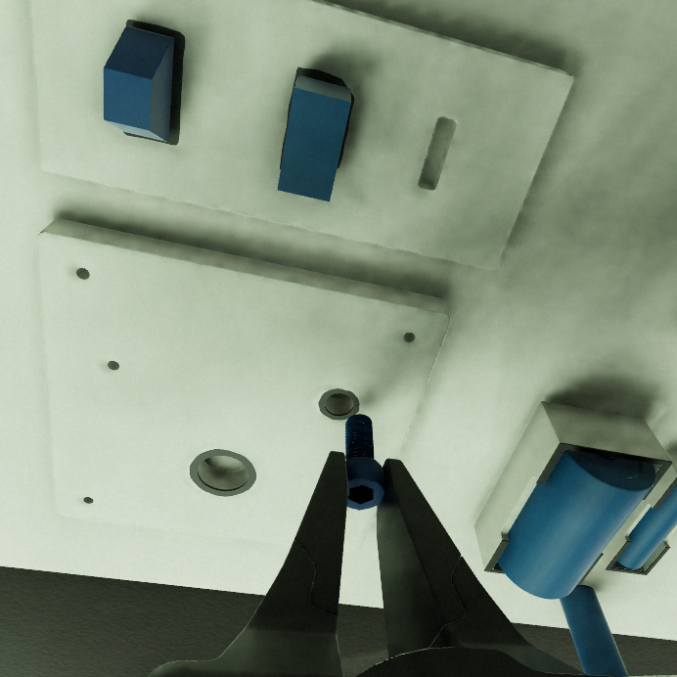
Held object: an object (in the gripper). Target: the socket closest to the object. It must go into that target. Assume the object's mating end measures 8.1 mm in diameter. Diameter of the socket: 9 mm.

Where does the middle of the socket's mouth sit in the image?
(339, 404)
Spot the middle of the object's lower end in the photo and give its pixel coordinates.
(358, 422)
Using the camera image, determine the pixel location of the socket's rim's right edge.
(353, 404)
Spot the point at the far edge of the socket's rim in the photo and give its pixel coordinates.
(339, 416)
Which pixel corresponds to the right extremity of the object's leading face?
(372, 422)
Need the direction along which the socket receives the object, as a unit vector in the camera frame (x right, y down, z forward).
[-0.04, -0.56, 0.83]
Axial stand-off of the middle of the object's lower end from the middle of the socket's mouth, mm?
6.5 mm
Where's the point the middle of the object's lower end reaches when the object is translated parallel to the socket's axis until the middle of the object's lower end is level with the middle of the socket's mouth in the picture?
(358, 408)
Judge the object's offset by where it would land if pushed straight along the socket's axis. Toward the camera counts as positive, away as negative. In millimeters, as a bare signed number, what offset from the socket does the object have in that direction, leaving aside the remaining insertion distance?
-1.8
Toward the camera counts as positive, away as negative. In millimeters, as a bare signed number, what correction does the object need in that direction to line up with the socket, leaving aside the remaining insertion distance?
1.8
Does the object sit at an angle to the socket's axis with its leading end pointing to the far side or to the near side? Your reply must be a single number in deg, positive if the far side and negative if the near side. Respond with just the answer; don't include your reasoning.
-1
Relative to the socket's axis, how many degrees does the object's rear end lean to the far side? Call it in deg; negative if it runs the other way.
1
